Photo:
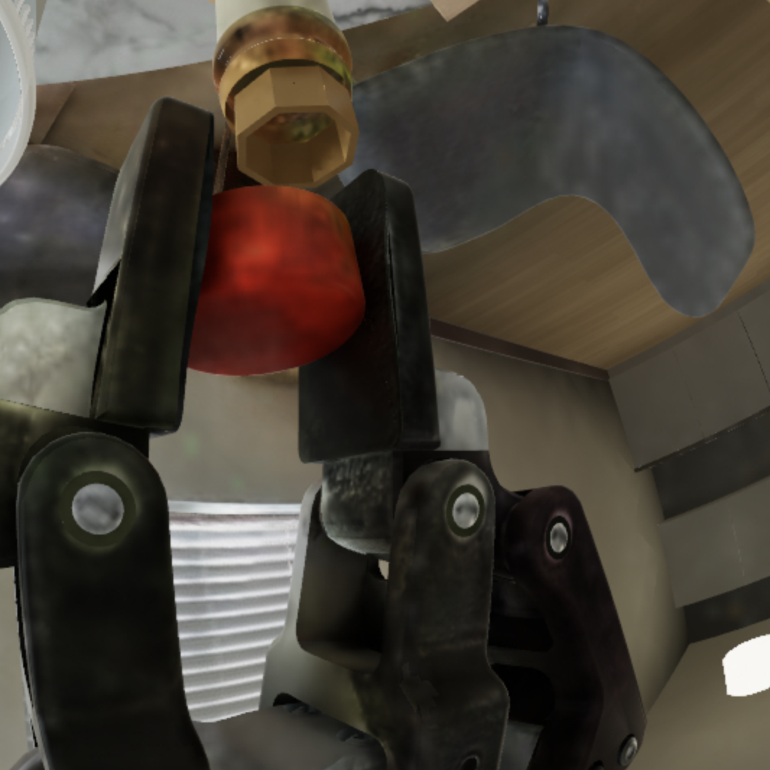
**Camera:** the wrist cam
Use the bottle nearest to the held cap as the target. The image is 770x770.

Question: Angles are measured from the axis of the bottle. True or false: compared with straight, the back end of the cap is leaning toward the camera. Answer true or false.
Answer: true

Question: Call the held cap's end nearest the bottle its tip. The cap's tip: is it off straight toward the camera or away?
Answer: Away, by 7°.

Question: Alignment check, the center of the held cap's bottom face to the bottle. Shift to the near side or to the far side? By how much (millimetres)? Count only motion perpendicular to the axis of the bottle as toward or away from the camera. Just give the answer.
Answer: 5 mm to the far side

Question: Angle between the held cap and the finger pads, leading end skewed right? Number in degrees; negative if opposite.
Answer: -2

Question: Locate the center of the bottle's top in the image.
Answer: [298, 150]

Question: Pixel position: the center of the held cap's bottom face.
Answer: [254, 249]

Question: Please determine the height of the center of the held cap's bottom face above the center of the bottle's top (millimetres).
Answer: 21

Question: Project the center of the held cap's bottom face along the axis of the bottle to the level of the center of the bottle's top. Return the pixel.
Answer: [244, 135]

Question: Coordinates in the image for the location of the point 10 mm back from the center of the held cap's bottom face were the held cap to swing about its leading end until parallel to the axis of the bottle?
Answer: [260, 316]

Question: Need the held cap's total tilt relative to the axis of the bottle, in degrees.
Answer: 7
